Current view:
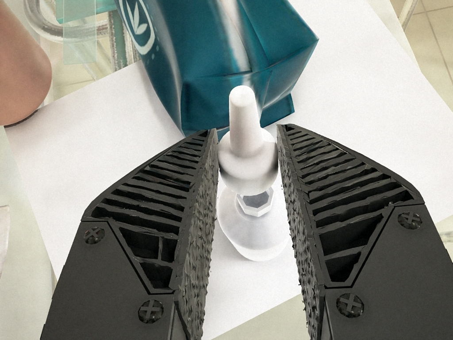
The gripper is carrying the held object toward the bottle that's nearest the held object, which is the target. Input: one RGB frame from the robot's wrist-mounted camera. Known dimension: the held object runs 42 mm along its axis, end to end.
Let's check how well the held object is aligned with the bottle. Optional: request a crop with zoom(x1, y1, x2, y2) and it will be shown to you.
zoom(130, 50, 330, 250)
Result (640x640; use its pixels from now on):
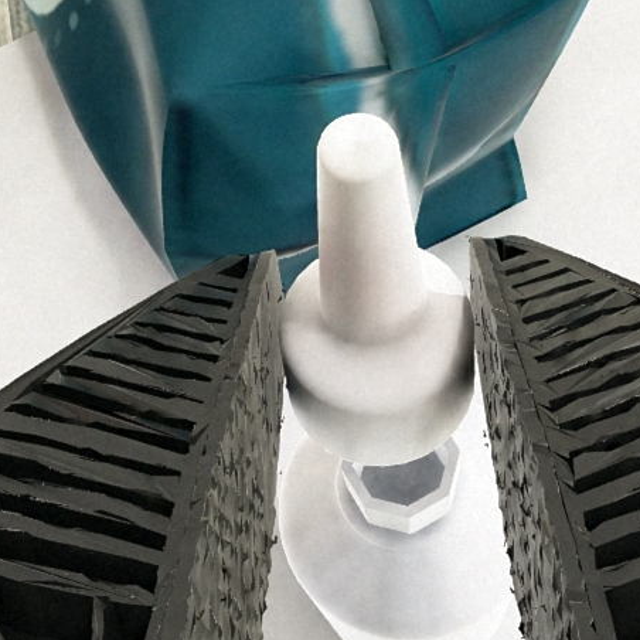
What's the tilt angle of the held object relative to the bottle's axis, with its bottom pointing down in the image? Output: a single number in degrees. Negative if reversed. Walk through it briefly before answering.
Bottom at (381, 384)
30 mm back along its center line: (365, 228)
If it were straight, that would be at (366, 281)
The difference has a component of 54.5 px up in the image
At about 11.21 px/mm, that's 54.5 / 11.21 = 4.9 mm
Its tail end leans asin(4.9 / 30) = 9° that way, so its bottom points down in the image
Answer: +9
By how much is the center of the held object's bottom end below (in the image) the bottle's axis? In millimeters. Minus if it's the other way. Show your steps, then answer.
Bottom at (381, 384), bottle at (400, 459)
Gap along the axis ≈ 25.6 mm
Pushed straight on, it lands at (389, 442)
Its miss has a component of 17.6 px up in the image
Scale that way ≈ 7.87 px/mm
Offset = 17.6 / 7.87 = 2.2 mm
Answer: -2.2
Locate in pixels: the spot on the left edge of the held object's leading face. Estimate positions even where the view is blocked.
(288, 386)
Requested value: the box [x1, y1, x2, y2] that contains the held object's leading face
[289, 303, 474, 469]
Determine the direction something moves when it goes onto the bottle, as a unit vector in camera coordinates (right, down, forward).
[0.10, 0.28, 0.95]
